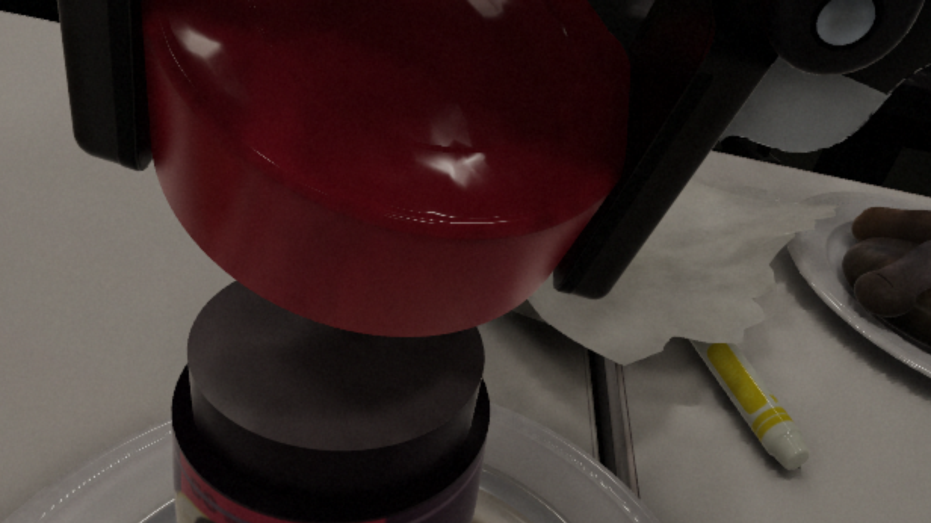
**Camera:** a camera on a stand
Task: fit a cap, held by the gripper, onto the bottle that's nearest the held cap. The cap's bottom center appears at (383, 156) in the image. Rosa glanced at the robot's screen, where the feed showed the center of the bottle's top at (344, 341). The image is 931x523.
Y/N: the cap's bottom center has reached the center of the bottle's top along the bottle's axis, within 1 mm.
No
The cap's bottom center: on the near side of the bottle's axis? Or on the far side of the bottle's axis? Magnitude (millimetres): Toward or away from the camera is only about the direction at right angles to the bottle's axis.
2.1 mm to the near side
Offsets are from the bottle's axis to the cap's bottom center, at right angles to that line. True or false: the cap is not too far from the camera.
True
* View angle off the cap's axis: 42°
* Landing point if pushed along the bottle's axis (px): (364, 352)
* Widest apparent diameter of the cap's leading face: 433 px
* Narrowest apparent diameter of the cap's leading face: 313 px
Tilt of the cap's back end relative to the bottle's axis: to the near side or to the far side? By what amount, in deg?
21° to the near side
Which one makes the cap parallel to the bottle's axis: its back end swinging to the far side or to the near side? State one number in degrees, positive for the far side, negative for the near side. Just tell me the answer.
21
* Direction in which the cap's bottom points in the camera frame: [-0.39, 0.46, 0.80]
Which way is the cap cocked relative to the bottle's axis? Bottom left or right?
Left
